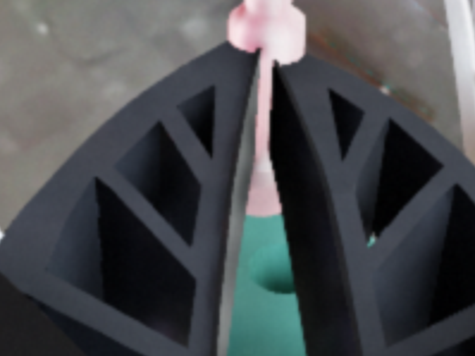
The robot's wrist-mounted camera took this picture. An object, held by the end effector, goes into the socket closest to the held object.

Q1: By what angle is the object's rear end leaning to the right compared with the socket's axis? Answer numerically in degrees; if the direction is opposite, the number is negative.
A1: -1
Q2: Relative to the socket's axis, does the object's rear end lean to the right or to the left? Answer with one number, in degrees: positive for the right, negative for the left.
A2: -1
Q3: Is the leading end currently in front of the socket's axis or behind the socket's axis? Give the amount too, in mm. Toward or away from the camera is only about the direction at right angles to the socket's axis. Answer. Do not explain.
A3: 3.3 mm in front
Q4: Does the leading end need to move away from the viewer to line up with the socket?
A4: Yes
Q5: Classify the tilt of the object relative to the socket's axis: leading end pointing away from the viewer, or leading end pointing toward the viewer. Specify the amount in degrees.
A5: 1 degree toward
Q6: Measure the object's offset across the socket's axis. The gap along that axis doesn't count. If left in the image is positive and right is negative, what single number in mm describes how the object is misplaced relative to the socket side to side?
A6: +4.4 mm
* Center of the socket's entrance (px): [282, 268]
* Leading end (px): [259, 193]
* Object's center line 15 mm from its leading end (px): [263, 107]
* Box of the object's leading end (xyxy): [224, 171, 294, 216]
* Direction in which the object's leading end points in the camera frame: [-0.02, 0.83, 0.55]
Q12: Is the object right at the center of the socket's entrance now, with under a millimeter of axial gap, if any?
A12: No
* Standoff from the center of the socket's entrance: 17.3 mm
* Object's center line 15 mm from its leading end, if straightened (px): [266, 108]
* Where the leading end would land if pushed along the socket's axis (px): [253, 280]
